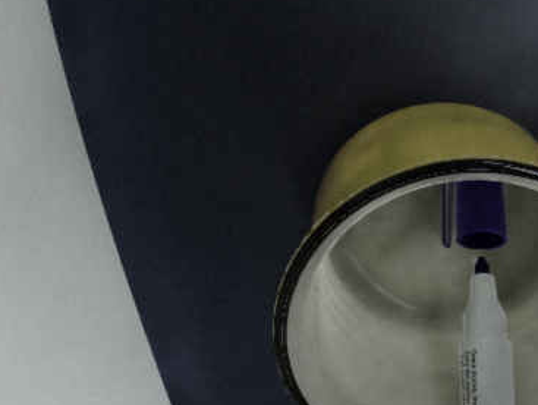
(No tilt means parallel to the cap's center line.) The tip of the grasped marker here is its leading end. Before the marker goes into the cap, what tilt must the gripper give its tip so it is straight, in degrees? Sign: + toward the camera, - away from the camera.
+6°

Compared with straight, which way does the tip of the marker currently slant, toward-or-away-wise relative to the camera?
Away from the camera

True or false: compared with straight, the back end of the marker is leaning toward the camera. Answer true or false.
true

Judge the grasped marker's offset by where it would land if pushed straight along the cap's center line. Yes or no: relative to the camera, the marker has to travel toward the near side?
Yes

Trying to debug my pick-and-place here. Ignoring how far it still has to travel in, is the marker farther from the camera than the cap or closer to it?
Farther
